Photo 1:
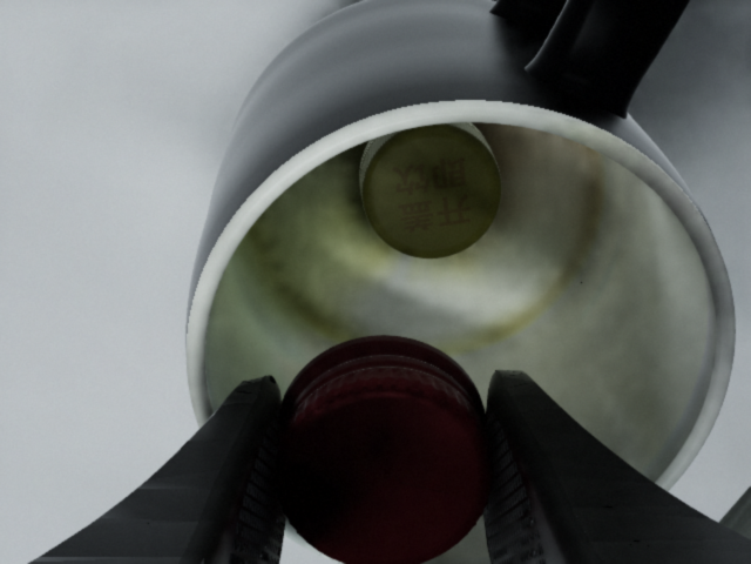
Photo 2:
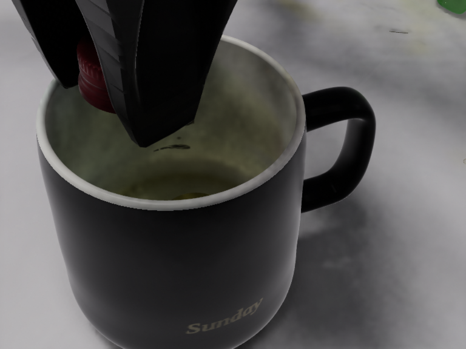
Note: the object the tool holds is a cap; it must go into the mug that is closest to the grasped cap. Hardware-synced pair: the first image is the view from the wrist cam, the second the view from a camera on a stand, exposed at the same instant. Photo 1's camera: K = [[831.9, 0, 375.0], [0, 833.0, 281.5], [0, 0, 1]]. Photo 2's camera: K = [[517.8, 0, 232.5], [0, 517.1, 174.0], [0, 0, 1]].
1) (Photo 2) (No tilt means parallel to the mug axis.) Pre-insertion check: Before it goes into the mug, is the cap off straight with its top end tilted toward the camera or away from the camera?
Its top end is tilted 2° away from the camera.

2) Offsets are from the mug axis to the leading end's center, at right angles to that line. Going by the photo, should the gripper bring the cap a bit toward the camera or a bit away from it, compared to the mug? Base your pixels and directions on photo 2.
A bit toward the camera, 6.2 mm.

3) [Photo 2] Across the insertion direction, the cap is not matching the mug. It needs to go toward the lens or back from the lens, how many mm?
Toward the lens, 6.2 mm.

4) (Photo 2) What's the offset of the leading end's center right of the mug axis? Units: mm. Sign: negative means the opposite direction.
-12.1
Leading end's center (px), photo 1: (381, 431)
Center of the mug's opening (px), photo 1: (461, 377)
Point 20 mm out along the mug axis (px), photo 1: (478, 460)
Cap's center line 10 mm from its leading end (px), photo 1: (384, 468)
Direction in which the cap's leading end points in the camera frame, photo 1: [-0.02, -0.33, 0.94]
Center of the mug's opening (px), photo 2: (173, 102)
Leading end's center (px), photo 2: (130, 83)
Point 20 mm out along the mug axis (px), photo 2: (169, 46)
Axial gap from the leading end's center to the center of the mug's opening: 3.8 mm
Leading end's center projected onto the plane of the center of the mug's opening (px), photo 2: (132, 93)
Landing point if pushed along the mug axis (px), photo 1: (381, 416)
